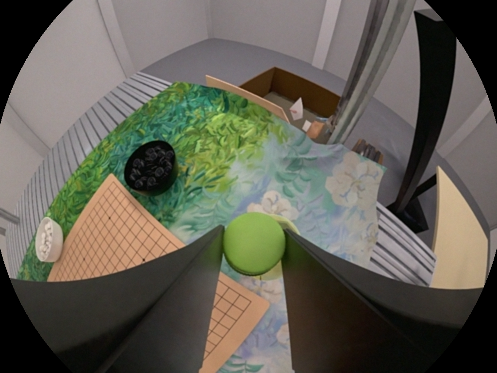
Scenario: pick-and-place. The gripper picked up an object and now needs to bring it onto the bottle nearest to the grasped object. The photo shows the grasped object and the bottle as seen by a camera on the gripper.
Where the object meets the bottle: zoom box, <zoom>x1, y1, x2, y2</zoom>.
<zoom>190, 150, 340, 300</zoom>
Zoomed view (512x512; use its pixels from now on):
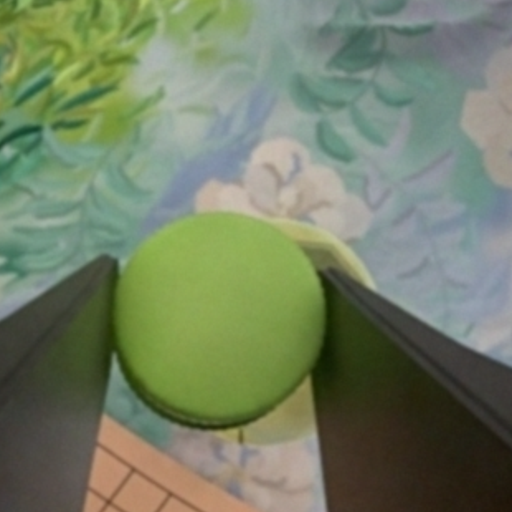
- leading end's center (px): (212, 331)
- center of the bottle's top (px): (303, 301)
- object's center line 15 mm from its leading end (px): (219, 318)
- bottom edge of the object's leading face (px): (213, 431)
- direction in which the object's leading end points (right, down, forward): [-0.04, 0.45, 0.89]

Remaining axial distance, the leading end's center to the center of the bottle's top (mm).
Unclear when looking along the axis: about 13 to 26 mm. A look from the side would help.
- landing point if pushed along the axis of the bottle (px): (209, 341)

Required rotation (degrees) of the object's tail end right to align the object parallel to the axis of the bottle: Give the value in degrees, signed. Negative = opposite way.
-1

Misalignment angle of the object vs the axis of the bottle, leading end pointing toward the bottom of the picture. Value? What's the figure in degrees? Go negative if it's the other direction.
1

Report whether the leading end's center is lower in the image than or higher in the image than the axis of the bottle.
lower

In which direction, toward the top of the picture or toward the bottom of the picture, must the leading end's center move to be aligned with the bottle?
up
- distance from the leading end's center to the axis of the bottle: 19.8 mm
